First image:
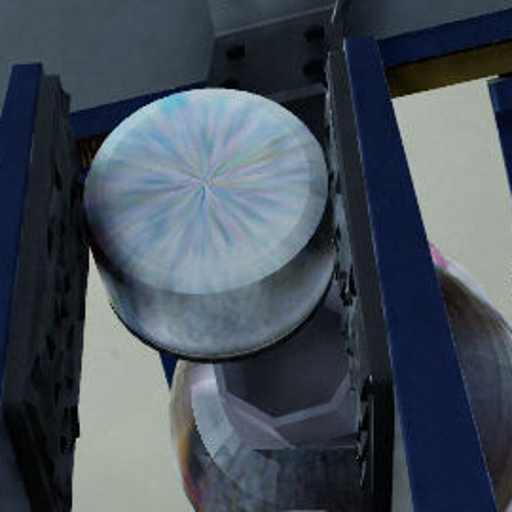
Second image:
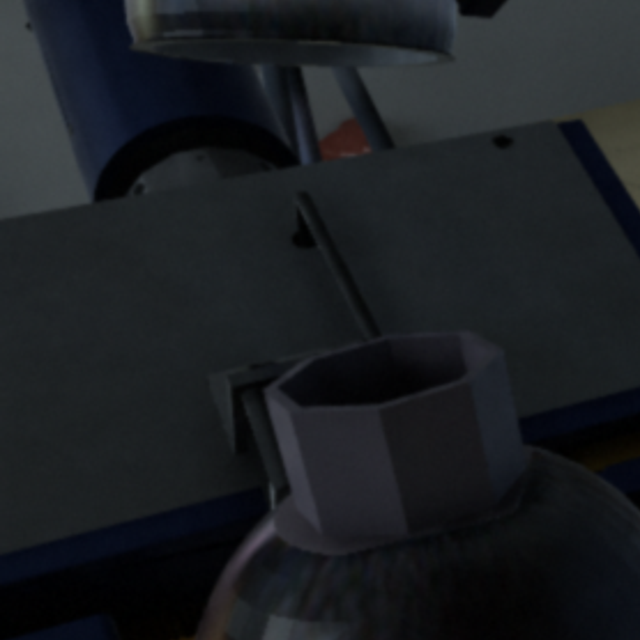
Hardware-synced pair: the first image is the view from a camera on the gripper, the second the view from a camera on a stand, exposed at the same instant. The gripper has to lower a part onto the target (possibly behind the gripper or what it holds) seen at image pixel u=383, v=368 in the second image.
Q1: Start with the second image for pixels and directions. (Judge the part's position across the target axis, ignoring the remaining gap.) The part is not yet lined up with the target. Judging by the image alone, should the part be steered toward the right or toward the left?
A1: Toward the right
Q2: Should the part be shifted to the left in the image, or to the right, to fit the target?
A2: It should be shifted to the right.
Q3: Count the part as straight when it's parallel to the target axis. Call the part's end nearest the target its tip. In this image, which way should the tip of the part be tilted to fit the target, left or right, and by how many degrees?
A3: Right, 10 degrees
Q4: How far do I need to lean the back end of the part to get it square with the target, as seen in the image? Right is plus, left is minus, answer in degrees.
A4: -10°
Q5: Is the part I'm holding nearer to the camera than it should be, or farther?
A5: It's farther than it should be.
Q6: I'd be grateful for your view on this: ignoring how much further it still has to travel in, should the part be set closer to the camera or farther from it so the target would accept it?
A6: closer
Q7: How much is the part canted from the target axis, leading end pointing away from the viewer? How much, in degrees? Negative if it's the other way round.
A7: -10
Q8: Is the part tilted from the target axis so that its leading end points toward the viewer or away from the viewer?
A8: Toward
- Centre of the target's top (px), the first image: (285, 344)
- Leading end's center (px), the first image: (218, 256)
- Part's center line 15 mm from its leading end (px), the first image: (206, 197)
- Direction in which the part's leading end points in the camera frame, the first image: [0.10, 0.52, 0.85]
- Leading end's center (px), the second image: (298, 54)
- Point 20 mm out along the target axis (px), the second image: (342, 190)
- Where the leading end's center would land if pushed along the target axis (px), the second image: (370, 364)
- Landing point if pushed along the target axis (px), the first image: (278, 330)
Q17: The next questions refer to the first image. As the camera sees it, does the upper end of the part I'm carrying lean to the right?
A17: Yes
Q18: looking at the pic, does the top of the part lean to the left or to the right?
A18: right
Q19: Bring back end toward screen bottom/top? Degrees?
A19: Toward screen bottom, 9°
